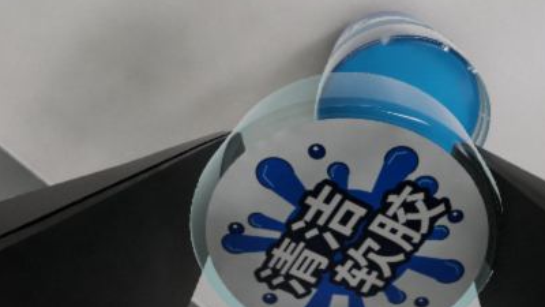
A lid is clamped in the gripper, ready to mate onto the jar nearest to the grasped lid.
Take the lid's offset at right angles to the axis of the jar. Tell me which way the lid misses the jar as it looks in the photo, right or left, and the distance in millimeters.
Left, 18 millimeters
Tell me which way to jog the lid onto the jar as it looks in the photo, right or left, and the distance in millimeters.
Right, 18 millimeters
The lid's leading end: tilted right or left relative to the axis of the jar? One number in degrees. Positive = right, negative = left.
0.7
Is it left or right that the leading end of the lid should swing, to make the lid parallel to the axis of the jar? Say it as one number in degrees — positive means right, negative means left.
-0.7
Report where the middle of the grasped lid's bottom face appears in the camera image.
x=351, y=195
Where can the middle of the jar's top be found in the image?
x=403, y=124
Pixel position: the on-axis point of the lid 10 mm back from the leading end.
x=349, y=224
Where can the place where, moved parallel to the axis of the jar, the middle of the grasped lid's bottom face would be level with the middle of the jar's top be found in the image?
x=354, y=131
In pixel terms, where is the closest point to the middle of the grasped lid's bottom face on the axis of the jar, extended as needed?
x=420, y=186
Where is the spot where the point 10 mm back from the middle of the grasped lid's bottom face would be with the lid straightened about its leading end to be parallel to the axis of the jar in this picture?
x=349, y=225
